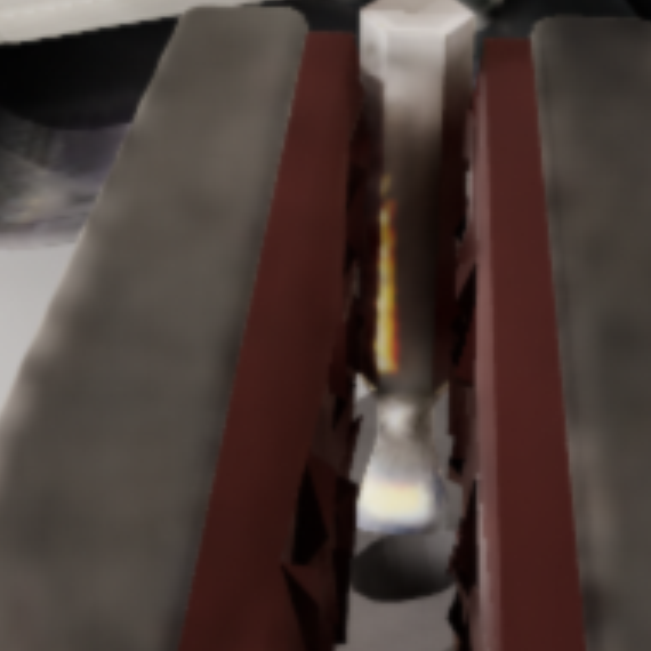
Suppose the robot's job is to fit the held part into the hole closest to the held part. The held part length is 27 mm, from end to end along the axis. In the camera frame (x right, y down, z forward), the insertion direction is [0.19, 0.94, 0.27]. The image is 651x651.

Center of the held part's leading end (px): (402, 528)
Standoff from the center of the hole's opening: 1.8 mm
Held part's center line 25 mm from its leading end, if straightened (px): (295, 27)
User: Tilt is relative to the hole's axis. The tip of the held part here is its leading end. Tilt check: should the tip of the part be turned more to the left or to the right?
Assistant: right
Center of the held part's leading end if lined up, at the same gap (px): (403, 530)
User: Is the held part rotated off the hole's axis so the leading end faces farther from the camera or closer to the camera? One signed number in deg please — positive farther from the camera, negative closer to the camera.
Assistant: 14
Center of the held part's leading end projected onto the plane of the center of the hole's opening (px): (410, 562)
